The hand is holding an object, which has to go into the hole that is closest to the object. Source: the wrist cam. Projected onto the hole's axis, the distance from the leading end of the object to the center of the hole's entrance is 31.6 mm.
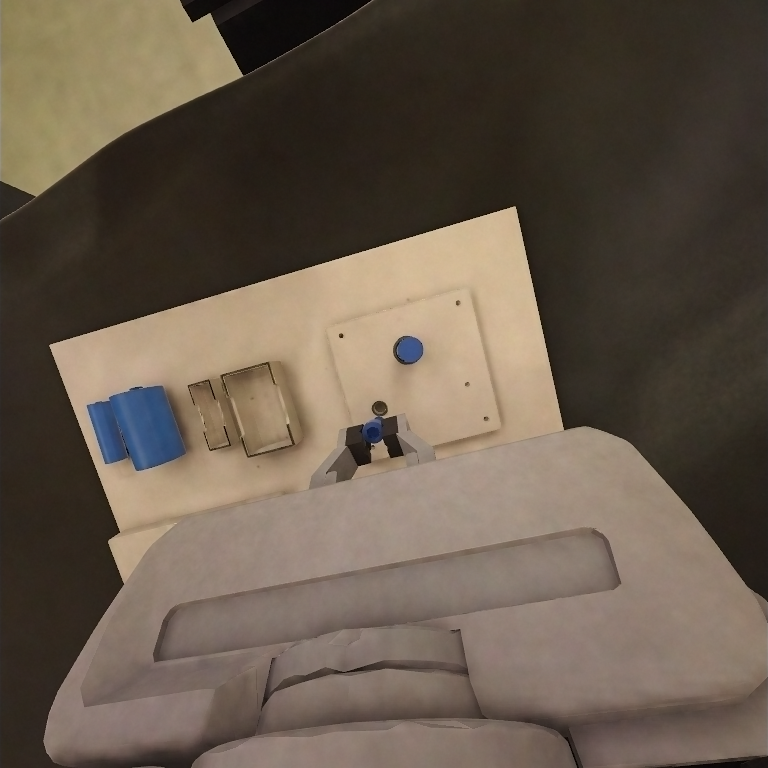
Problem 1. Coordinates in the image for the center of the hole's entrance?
(379,408)
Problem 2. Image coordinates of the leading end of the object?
(379,422)
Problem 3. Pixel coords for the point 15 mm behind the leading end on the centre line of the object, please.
(376,427)
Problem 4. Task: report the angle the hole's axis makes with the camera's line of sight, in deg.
11.3°
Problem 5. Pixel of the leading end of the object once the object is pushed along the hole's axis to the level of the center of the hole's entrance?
(381,412)
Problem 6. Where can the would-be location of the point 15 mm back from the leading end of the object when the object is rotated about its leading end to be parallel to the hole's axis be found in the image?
(377,428)
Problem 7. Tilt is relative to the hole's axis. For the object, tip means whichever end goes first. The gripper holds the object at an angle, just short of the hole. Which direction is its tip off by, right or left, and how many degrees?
Right, 4.3 degrees
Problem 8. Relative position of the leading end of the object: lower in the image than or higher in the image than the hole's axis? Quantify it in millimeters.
Lower, 3.1 mm
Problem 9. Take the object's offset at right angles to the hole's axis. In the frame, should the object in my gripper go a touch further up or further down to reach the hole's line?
up
